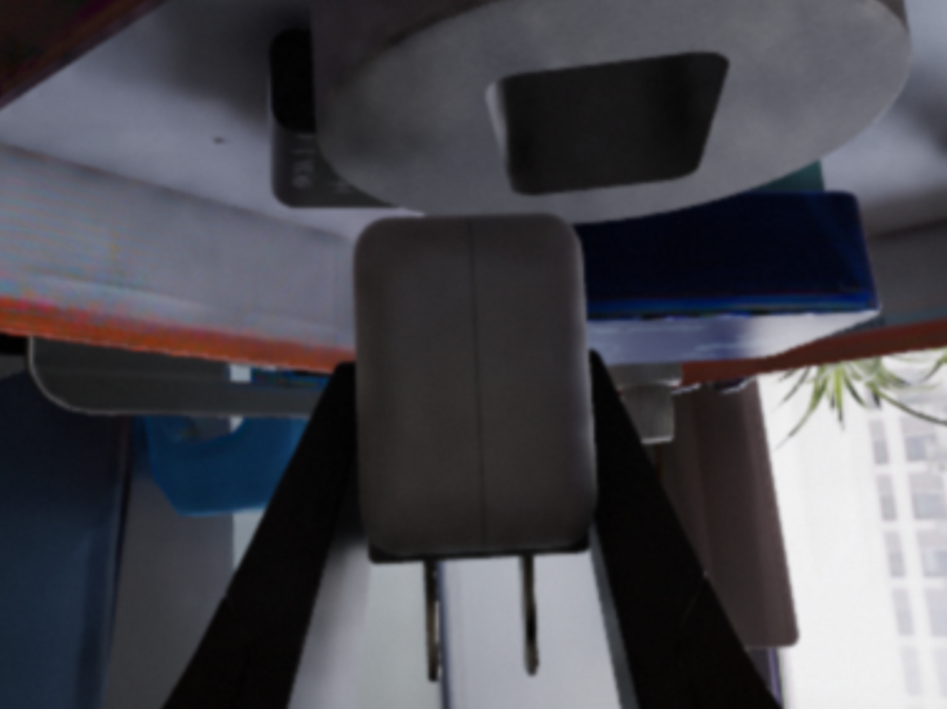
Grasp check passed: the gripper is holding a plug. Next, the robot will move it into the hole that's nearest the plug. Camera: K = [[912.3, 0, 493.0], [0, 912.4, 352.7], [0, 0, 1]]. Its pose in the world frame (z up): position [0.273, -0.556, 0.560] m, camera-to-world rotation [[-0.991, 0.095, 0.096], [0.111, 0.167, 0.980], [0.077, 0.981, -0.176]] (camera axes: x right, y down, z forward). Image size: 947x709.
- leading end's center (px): (462, 242)
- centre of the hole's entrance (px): (604, 135)
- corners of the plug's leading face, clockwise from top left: (360, 209), (570, 203), (538, 267), (378, 272)
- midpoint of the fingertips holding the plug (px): (480, 361)
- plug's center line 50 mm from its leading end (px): (479, 605)
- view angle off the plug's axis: 76 degrees
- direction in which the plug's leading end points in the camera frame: [-0.05, -0.99, 0.12]
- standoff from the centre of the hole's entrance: 14.8 mm
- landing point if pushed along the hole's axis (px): (455, 144)
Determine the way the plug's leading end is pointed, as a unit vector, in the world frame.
[-0.03, -0.05, -1.00]
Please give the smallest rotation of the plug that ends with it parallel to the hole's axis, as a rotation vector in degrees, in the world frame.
[3, -2, 0]
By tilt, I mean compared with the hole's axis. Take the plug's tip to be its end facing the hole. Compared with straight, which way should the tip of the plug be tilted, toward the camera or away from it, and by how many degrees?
Away from the camera, 3°
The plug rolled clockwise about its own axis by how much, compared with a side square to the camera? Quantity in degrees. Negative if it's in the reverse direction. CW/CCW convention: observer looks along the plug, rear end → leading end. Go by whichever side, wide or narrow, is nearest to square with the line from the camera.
2
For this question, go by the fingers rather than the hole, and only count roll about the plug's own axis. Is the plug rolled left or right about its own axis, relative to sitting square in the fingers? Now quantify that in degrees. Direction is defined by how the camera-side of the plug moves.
right, 7 degrees
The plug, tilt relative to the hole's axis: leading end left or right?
right
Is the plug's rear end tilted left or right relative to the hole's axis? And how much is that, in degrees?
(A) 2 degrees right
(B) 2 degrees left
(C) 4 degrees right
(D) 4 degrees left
B
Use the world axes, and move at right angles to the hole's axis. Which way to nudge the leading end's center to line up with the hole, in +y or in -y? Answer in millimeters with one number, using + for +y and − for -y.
3.2
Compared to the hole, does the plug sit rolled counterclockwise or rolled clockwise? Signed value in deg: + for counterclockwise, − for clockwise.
-10
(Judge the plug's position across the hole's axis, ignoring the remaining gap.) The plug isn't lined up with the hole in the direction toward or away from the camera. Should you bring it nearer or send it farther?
Farther
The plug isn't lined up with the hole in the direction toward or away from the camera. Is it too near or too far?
Too near
